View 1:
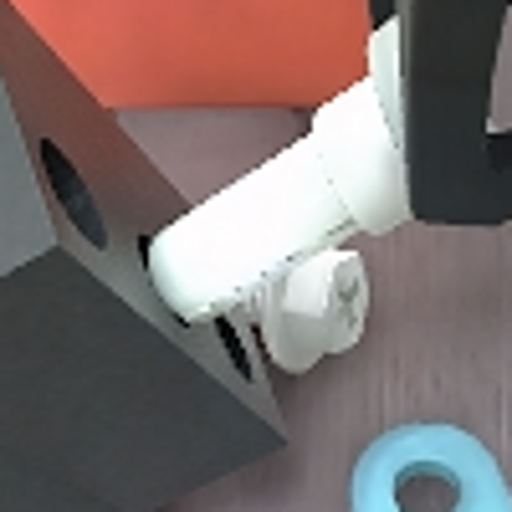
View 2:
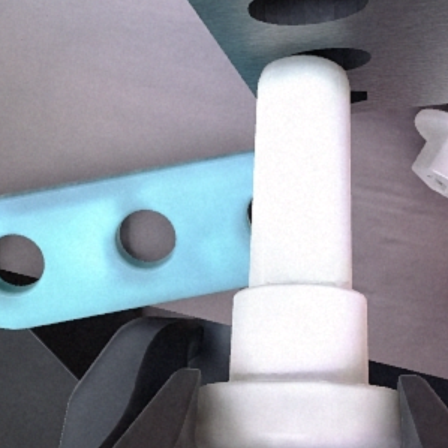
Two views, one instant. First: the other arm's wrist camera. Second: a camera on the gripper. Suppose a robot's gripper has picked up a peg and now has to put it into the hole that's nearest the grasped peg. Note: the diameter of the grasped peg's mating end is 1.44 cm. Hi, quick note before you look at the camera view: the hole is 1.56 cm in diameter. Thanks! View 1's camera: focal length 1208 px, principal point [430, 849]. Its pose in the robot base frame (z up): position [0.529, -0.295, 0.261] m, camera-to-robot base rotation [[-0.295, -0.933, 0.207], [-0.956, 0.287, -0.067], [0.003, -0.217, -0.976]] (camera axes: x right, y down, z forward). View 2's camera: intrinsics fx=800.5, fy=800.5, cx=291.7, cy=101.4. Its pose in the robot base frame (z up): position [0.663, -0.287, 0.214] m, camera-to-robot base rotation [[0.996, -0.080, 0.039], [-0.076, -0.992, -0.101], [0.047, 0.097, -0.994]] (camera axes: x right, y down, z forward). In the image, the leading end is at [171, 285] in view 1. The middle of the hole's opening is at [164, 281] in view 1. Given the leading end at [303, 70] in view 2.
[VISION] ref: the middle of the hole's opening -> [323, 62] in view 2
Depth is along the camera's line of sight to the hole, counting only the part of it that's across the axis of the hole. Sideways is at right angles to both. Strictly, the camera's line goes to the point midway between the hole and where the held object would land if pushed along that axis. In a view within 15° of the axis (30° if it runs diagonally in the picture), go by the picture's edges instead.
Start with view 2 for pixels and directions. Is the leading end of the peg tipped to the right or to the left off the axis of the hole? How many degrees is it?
Right, 5.4°
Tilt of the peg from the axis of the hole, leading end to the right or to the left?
Right
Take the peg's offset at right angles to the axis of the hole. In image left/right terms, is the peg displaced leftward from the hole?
Yes
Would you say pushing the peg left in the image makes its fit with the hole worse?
Yes
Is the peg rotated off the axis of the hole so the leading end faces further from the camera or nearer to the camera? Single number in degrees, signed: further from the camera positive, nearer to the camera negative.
+12.6
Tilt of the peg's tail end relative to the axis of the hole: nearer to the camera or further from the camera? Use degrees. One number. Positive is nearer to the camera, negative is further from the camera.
+12.6
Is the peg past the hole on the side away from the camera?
No
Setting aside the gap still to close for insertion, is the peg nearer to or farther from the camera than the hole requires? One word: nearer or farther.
nearer
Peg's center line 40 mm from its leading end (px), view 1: [372, 160]
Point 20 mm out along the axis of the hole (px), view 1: [268, 225]
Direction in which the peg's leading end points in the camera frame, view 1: [-0.85, 0.25, 0.46]
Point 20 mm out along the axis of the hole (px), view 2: [335, 184]
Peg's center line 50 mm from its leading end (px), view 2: [298, 406]
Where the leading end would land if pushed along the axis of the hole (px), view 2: [302, 59]
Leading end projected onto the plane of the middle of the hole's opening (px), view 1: [162, 290]
